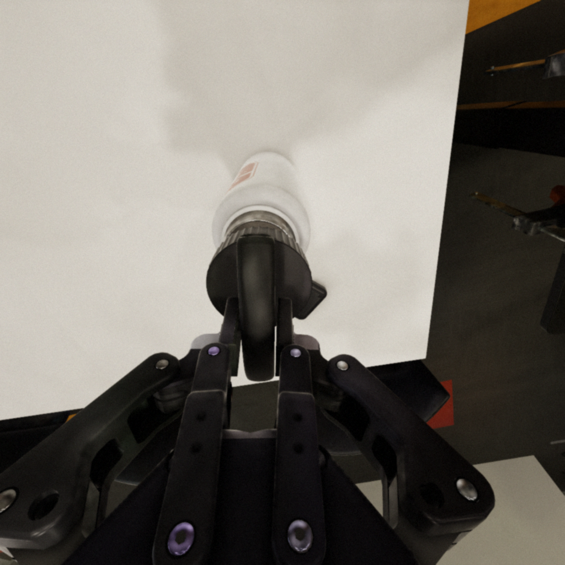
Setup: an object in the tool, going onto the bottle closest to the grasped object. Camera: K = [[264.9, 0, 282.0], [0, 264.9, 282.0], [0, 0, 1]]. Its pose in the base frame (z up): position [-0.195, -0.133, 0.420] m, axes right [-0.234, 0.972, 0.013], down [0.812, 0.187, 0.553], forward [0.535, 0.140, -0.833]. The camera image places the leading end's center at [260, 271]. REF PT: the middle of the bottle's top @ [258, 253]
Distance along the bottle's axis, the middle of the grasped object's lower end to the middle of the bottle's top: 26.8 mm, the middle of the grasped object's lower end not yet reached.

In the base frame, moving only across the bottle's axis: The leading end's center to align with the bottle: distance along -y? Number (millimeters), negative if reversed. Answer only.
2.8
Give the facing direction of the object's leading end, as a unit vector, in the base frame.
[0.06, -0.02, -1.00]
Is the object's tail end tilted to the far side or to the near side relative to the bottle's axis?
Near side
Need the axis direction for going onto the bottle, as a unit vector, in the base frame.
[0.00, 0.00, -1.00]
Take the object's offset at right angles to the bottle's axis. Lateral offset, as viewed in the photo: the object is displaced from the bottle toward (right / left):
Right
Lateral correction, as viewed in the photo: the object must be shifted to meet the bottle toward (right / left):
Left
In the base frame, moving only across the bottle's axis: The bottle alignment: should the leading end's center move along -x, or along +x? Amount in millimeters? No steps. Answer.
+x, 0.1 mm
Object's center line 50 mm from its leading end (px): [258, 314]
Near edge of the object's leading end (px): [266, 226]
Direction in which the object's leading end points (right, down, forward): [-0.05, -0.51, 0.86]
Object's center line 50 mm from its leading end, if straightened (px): [255, 318]
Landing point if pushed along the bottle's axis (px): [262, 254]
